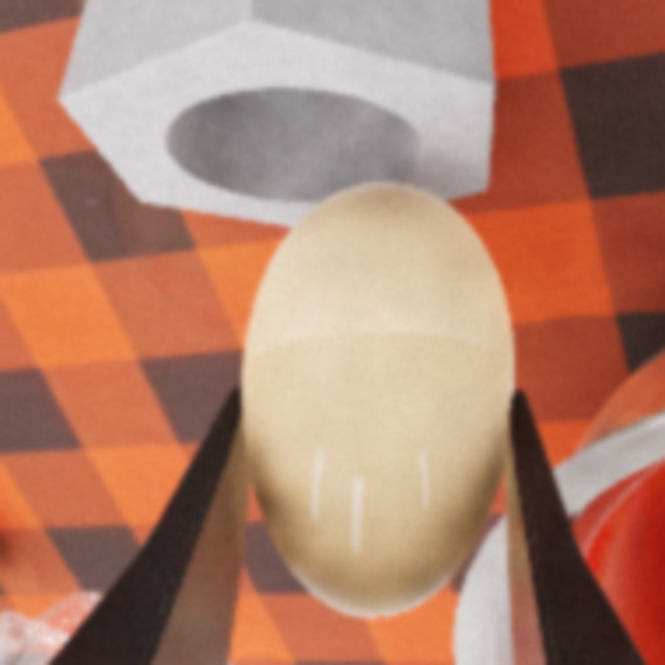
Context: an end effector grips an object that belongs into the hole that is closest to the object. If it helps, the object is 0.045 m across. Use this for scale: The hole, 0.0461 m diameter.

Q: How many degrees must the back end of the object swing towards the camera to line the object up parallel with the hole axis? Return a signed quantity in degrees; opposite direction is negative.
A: 0.8

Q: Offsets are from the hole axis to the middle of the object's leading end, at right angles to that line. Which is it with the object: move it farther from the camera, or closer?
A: Move it closer to the camera, 7.8 mm.

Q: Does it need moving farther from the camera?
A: No.

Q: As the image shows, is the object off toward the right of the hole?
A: Yes

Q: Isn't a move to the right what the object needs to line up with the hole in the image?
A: No

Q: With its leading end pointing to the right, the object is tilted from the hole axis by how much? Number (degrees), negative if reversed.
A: 0.0

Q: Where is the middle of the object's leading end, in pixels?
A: [383, 191]

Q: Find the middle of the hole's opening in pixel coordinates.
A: [296, 152]

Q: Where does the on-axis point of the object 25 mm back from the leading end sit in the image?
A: [381, 328]

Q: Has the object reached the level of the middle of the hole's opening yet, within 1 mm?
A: no

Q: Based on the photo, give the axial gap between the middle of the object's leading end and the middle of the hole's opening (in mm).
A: 3.8

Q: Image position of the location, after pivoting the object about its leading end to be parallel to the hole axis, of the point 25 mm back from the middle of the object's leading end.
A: [381, 327]

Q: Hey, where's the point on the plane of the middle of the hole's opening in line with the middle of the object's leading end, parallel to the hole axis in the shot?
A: [383, 173]
